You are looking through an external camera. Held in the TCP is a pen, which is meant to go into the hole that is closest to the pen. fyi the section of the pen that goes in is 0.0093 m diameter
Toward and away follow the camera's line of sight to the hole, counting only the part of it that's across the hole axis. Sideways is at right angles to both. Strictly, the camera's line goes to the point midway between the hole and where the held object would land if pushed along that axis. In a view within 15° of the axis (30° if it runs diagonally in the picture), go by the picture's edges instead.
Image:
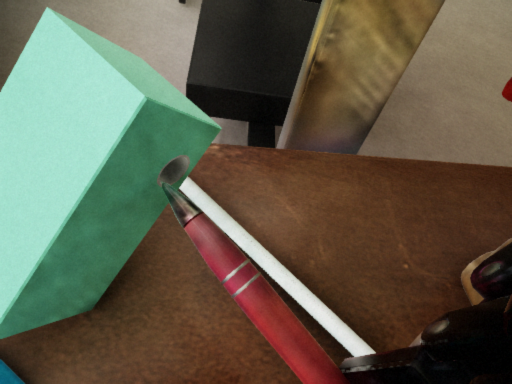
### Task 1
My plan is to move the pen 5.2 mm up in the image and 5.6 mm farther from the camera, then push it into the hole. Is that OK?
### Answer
No. Swing the pen's back end 6° up in the image and 11° closer to the camera, pivoting on its leading end. Then make that move, and slide it straight in.
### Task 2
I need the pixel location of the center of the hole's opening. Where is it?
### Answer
x=173, y=171
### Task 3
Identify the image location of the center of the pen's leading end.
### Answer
x=161, y=181
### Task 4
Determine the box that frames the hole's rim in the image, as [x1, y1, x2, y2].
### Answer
[159, 156, 187, 185]
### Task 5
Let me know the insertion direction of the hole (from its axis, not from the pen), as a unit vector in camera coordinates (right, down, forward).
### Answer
[-0.70, -0.64, 0.31]
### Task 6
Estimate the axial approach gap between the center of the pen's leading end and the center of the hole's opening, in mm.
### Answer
2.7 mm
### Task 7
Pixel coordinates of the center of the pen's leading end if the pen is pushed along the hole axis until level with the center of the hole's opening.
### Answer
x=156, y=176
